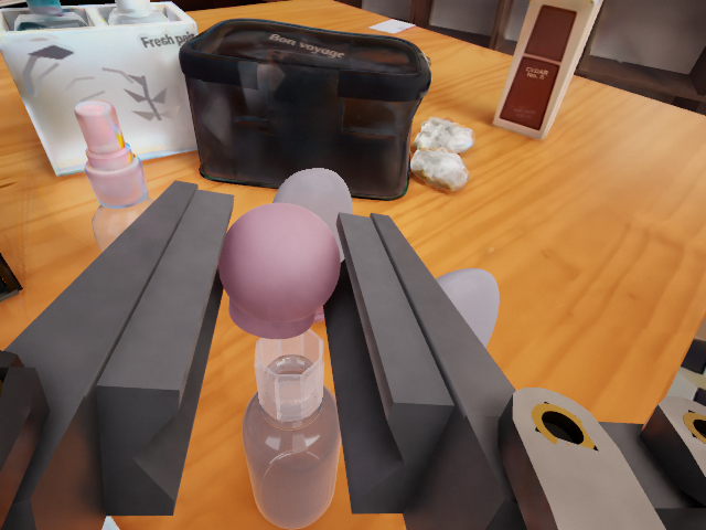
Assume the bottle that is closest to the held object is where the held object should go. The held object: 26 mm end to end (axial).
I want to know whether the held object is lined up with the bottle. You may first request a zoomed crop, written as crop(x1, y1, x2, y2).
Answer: crop(140, 190, 410, 460)
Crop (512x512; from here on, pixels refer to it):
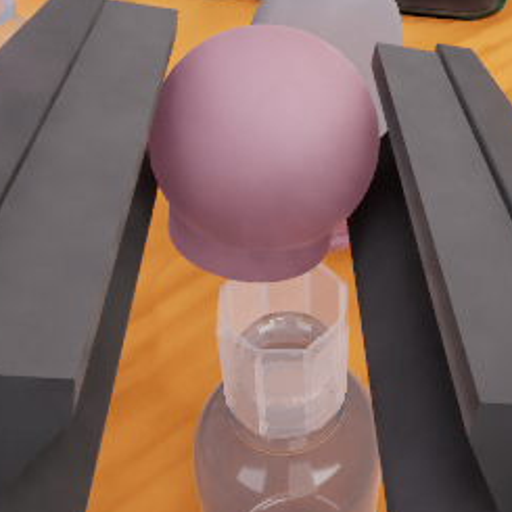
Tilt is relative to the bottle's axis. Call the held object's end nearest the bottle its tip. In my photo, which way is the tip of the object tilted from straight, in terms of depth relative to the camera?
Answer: Toward the camera
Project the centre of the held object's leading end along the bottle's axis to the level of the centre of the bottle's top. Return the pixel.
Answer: (256, 311)
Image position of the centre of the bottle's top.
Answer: (283, 301)
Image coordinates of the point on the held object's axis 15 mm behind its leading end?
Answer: (269, 123)
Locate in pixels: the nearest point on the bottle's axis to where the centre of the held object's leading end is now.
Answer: (280, 220)
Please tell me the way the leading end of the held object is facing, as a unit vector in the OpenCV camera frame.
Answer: [-0.23, 0.85, 0.48]
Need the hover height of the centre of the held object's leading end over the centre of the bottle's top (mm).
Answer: 16.3 mm
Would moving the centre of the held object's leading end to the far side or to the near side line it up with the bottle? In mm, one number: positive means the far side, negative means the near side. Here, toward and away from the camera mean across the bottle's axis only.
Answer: 1.3
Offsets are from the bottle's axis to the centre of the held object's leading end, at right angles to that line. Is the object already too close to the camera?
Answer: Yes
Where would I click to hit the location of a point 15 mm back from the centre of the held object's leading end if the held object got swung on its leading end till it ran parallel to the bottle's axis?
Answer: (243, 138)
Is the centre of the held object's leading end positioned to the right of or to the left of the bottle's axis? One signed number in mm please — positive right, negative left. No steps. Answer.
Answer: -3.6
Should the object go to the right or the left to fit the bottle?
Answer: It should go to the right.
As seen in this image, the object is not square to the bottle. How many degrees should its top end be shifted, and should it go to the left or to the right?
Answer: 11 degrees, to the left
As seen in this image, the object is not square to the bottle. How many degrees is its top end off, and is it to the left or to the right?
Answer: 11 degrees, to the right
